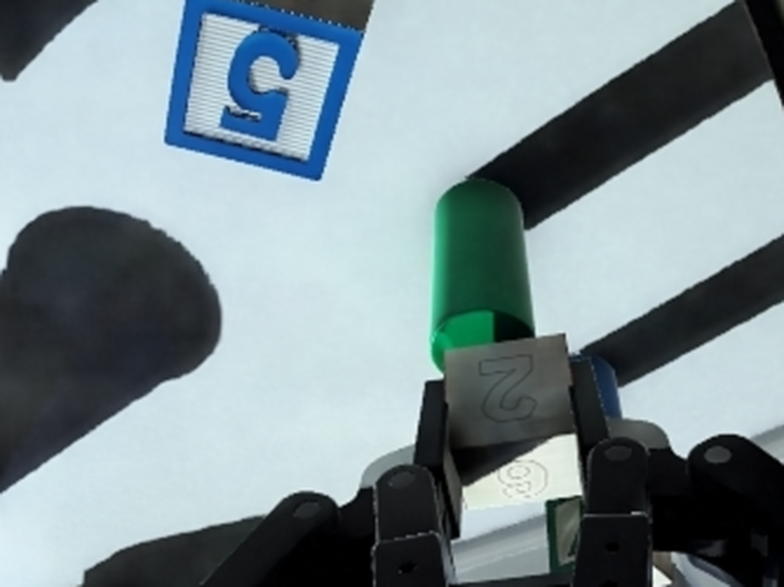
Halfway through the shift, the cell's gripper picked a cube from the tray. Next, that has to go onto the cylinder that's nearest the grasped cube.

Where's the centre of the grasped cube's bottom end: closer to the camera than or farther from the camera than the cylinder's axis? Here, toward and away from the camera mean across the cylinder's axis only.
Farther
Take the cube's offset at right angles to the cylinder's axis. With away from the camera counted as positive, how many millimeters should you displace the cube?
-2.3 mm
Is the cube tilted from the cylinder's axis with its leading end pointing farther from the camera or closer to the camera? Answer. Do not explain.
Closer
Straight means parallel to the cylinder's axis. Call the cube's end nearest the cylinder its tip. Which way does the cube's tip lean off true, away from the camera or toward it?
Toward
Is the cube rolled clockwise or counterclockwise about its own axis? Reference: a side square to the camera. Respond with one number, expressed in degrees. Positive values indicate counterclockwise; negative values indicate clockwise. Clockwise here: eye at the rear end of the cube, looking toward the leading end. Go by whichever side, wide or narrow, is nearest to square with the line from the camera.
+4
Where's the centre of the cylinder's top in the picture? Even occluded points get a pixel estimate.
(483, 350)
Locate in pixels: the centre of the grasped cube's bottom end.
(510, 375)
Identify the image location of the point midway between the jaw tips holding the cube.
(513, 400)
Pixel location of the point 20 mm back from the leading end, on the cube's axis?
(516, 439)
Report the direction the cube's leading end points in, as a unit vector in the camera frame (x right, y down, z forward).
[-0.01, -0.73, 0.68]
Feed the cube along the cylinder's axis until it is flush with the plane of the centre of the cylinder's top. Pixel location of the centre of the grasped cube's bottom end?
(509, 355)
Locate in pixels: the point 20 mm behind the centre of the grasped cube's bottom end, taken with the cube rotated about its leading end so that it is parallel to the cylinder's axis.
(514, 435)
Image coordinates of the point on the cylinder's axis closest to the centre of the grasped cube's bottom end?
(483, 370)
